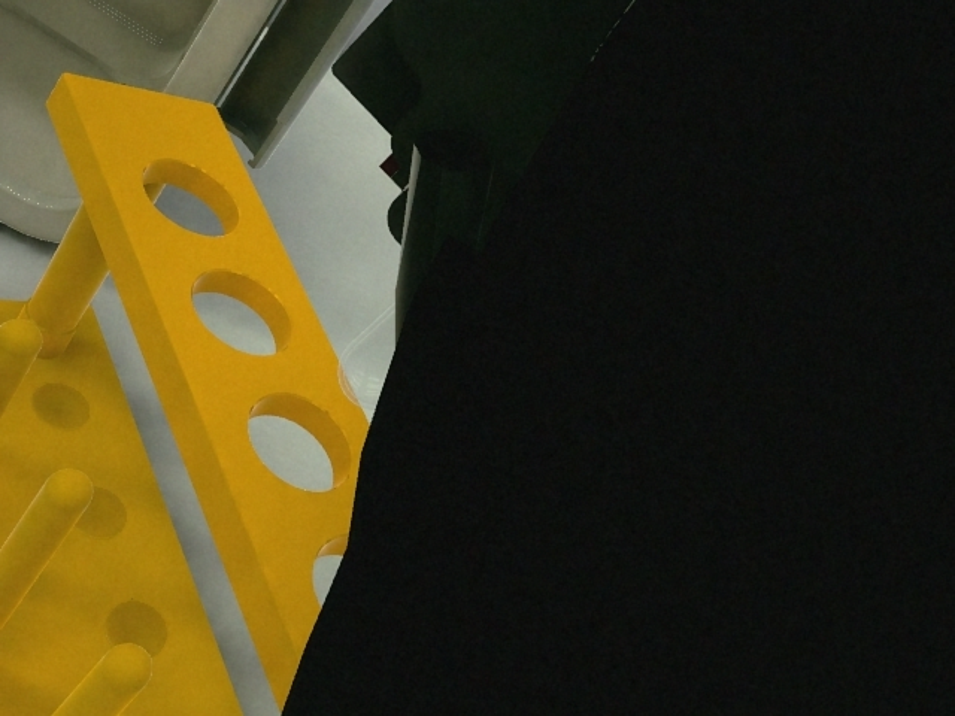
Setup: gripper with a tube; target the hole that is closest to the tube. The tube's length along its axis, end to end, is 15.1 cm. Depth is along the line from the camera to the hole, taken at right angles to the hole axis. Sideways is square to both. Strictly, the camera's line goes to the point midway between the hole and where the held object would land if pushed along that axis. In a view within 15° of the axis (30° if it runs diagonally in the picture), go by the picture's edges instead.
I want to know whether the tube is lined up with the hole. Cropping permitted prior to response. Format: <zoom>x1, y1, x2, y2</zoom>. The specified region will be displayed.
<zoom>190, 340, 430, 580</zoom>
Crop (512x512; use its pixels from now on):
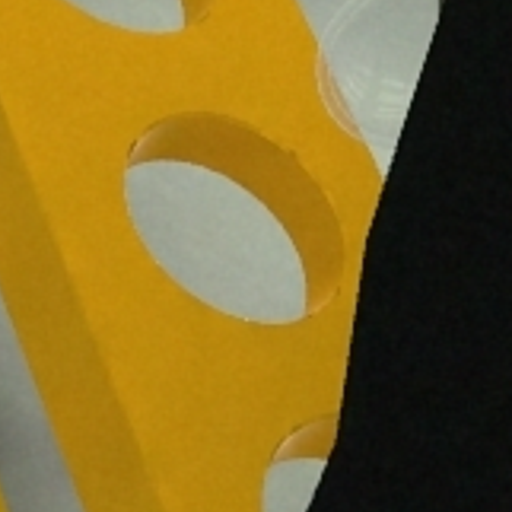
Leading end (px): [343, 119]
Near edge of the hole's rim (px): [180, 281]
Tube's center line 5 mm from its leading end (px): [381, 84]
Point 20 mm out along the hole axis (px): [356, 82]
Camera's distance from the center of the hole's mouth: 19.8 cm
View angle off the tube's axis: 67 deg
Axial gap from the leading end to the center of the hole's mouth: 9.8 mm
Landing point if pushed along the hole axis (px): [288, 181]
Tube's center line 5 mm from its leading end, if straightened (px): [372, 86]
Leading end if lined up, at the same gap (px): [295, 151]
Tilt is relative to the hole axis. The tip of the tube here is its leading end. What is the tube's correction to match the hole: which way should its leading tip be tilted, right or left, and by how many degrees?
Right, 6 degrees
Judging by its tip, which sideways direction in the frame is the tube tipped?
Left
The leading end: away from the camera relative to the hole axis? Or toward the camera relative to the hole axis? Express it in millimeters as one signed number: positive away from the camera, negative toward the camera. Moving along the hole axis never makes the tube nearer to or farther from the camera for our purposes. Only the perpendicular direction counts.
7.7
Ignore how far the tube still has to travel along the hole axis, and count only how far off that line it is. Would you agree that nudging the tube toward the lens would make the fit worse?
No
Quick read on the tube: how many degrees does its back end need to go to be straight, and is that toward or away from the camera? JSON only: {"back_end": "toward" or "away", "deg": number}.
{"back_end": "toward", "deg": 16}
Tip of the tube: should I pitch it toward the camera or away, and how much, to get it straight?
Away, 16°
